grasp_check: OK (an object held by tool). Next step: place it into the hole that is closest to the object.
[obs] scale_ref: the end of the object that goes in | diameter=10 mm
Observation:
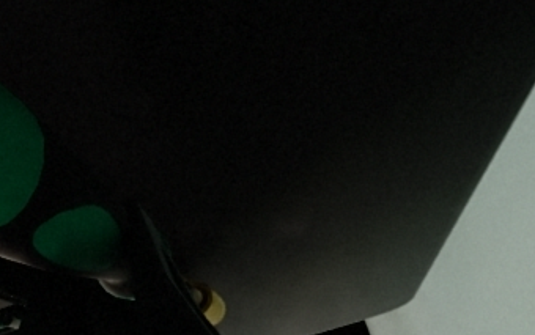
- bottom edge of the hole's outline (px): (195, 308)
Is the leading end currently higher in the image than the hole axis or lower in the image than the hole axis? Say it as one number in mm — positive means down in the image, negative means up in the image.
+1.2
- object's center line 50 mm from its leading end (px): (172, 284)
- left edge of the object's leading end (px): (185, 298)
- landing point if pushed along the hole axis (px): (197, 300)
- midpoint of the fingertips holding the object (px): (99, 223)
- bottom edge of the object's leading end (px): (194, 306)
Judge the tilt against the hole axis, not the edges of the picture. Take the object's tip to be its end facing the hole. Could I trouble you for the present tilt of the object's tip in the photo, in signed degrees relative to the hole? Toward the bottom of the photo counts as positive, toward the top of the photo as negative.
-7°
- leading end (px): (193, 297)
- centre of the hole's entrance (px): (195, 298)
